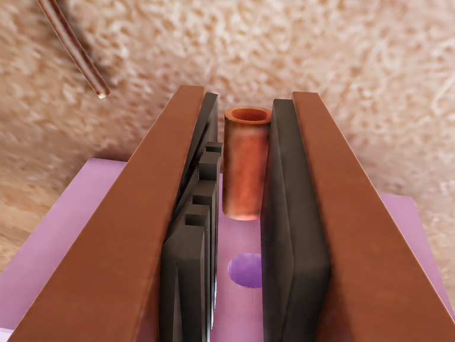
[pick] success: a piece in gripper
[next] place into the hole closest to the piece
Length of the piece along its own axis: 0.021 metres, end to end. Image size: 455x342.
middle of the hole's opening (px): (252, 269)
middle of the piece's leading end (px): (243, 208)
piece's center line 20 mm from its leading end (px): (249, 118)
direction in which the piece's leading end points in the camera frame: [-0.03, 0.83, 0.55]
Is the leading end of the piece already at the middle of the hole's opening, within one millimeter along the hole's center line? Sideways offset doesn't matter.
no
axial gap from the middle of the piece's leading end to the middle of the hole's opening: 12.7 mm
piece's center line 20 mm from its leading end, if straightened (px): (249, 122)
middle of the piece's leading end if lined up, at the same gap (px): (257, 228)
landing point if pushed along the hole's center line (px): (239, 250)
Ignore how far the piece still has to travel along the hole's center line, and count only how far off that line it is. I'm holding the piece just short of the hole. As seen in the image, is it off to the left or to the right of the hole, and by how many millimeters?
To the left, 3.1 mm
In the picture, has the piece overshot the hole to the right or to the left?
It has overshot to the left.
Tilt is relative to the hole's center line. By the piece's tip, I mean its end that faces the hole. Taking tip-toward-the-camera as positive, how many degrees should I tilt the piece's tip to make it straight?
-4.6 degrees
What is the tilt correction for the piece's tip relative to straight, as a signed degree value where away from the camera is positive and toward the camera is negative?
+4.6°
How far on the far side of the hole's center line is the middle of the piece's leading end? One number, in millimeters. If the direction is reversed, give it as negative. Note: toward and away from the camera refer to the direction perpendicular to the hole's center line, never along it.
4.8
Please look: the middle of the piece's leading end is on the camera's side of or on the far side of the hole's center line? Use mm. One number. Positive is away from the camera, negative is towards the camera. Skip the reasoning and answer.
4.8
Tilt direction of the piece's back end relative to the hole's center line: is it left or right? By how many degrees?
left, 0.4 deg
